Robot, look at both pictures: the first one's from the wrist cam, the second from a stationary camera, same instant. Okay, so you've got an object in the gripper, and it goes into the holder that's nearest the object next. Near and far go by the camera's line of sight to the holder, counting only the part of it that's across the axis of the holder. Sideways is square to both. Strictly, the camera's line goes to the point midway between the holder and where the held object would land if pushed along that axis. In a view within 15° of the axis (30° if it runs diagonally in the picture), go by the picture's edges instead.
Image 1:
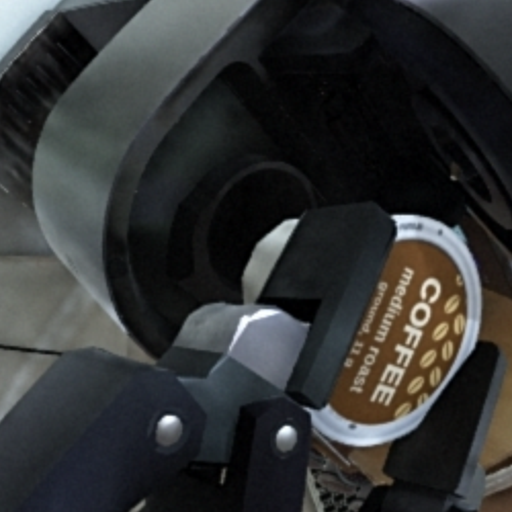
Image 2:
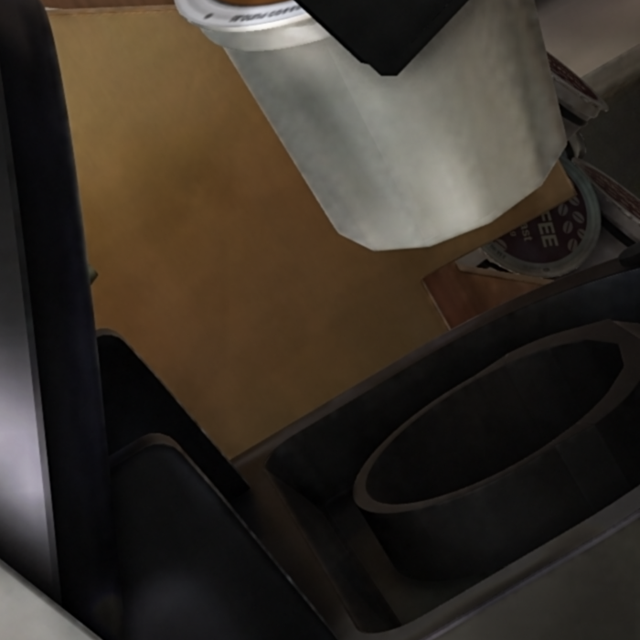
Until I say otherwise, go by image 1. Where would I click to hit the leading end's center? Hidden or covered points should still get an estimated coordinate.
[301, 282]
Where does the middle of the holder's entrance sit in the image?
[262, 232]
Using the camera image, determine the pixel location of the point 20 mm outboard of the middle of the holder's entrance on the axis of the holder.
[299, 250]
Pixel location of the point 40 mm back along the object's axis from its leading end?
[385, 329]
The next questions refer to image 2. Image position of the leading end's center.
[451, 177]
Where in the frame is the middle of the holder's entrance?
[493, 422]
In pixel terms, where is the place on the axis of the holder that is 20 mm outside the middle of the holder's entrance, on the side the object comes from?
[434, 317]
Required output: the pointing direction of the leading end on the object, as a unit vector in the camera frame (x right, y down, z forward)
[0.44, 0.76, 0.49]
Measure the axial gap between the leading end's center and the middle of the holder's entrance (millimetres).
41.0 mm
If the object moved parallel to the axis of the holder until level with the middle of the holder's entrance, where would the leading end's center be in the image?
[577, 404]
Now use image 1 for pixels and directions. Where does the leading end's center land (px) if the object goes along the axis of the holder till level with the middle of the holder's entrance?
[222, 238]
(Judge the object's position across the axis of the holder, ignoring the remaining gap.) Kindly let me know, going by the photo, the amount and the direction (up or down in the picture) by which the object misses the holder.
Down, 8.3 mm
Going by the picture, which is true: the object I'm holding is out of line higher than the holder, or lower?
lower
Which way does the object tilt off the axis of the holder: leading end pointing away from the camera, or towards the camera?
away
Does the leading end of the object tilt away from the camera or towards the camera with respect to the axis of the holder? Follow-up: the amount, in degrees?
away, 15 degrees
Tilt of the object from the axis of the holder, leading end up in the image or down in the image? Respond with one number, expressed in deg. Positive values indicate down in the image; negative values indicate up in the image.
0
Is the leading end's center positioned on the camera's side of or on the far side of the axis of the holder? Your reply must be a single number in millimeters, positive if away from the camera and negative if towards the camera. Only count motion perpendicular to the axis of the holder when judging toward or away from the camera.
-14.6
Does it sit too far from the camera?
No.
